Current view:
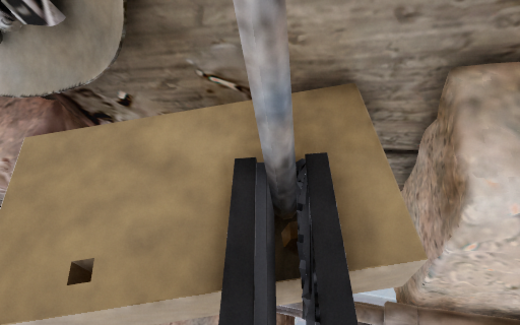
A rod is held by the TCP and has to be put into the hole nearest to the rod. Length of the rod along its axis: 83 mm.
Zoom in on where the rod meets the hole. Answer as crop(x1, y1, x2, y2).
crop(230, 150, 360, 280)
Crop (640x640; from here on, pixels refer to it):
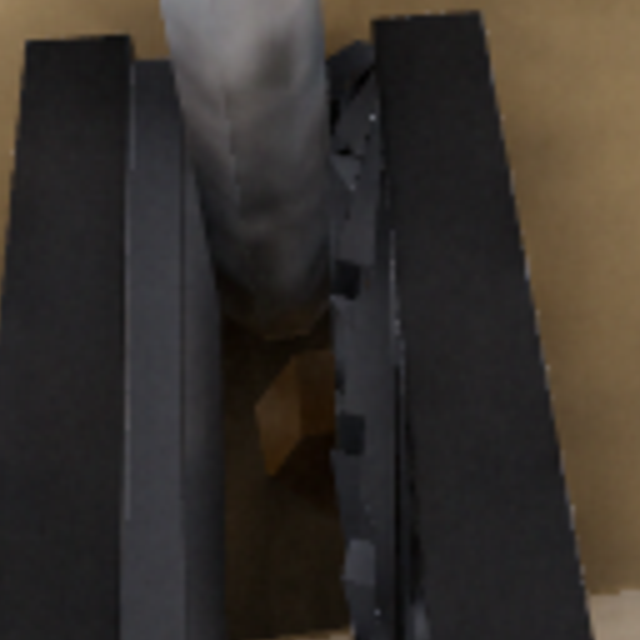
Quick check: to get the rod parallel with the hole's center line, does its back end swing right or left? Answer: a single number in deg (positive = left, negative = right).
-0.8
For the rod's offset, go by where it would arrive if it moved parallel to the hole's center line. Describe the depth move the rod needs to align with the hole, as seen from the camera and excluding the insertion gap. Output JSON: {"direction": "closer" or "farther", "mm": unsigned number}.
{"direction": "closer", "mm": 8.7}
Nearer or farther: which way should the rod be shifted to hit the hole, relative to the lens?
Nearer
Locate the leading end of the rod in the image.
(277, 290)
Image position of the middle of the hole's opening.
(344, 425)
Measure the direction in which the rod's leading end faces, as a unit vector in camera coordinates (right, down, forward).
[0.12, 0.56, 0.82]
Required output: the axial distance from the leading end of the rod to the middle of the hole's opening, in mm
4.5
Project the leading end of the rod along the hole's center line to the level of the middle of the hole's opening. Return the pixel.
(279, 317)
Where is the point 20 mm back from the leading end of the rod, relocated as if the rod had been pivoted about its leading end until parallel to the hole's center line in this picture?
(263, 148)
